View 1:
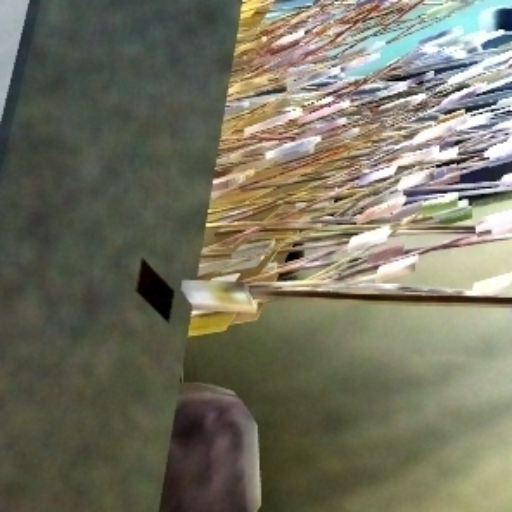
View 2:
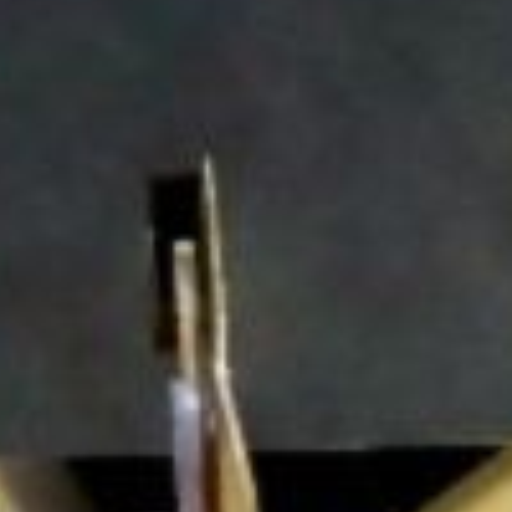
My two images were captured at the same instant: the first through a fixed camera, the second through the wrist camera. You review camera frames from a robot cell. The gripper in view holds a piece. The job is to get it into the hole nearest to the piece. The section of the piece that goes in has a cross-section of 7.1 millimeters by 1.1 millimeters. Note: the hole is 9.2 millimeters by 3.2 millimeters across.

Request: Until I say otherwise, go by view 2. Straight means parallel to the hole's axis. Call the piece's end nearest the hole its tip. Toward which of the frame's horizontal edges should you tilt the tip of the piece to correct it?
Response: Toward the bottom edge
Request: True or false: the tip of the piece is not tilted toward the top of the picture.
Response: False
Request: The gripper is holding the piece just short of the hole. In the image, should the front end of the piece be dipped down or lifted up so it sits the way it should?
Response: down
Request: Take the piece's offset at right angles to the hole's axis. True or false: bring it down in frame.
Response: False
